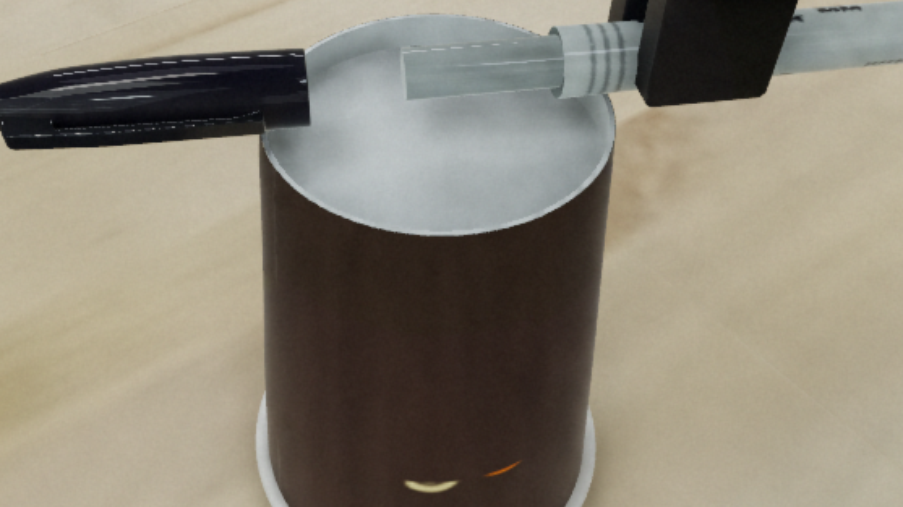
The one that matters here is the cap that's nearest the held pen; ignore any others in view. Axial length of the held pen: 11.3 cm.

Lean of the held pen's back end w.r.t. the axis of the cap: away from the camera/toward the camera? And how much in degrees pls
toward, 2°

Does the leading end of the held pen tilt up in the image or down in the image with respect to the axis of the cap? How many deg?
down, 1°

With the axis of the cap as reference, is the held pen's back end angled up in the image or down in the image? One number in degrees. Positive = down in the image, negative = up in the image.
-1

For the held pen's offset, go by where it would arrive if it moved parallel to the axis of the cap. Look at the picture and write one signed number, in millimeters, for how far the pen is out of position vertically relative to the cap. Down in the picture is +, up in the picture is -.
-1 mm

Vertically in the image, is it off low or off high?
High

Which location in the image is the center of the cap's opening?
(308, 87)

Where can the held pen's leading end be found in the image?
(403, 74)

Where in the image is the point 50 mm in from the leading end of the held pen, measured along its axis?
(685, 50)

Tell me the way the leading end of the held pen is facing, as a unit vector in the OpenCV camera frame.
[-0.99, 0.10, -0.08]

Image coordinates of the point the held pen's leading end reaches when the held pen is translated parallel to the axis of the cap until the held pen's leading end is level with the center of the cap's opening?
(307, 80)
